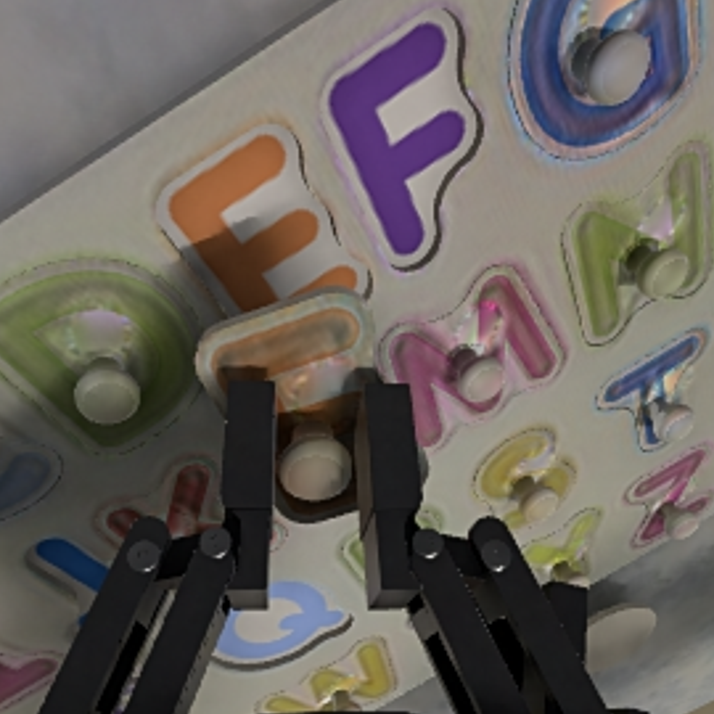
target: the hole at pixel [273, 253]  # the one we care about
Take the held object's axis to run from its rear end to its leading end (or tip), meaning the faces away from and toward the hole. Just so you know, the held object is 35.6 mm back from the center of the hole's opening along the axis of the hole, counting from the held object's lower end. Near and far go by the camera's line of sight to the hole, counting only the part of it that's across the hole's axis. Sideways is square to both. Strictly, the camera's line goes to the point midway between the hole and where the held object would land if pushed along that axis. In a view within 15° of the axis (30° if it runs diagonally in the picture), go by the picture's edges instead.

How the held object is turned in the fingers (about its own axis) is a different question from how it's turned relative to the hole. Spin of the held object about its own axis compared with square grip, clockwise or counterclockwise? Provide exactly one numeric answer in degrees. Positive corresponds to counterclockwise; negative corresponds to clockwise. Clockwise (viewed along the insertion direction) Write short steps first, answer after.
Across its leading end, its midline runs from [242, 440] to [400, 385]
Square in the fingers, that would run from [234, 412] to [403, 413]
So it's rolled about 23° counterclockwise
Answer: 23

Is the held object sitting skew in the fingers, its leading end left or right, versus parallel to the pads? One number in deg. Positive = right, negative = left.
0

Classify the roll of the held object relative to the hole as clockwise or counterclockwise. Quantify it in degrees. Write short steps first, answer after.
Across its leading end, its midline runs from [242, 440] to [400, 385]
Matched to the hole, that would run from [248, 448] to [396, 375]
So it's rolled about 8° clockwise
Answer: clockwise, 8°

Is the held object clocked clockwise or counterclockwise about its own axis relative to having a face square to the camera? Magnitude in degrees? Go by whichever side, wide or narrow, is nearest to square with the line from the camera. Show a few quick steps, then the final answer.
Across its leading end, its midline runs from [242, 440] to [400, 385]
Square to the camera, that would run from [235, 420] to [404, 406]
So it's rolled about 17° counterclockwise
Answer: counterclockwise, 17°

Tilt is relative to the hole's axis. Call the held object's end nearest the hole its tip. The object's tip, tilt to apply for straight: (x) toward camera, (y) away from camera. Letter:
x

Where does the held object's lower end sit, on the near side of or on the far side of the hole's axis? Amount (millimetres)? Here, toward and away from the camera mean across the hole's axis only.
far side, 13.0 mm

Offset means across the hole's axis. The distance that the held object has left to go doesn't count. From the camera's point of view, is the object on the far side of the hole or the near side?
The far side

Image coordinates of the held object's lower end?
[319, 413]

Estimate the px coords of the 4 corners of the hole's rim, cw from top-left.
[138, 204], [279, 103], [383, 293], [269, 370]

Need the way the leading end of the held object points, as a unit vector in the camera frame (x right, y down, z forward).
[-0.06, -0.60, 0.80]

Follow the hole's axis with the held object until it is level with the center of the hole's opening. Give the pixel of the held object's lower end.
[270, 320]

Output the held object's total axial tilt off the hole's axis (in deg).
15°
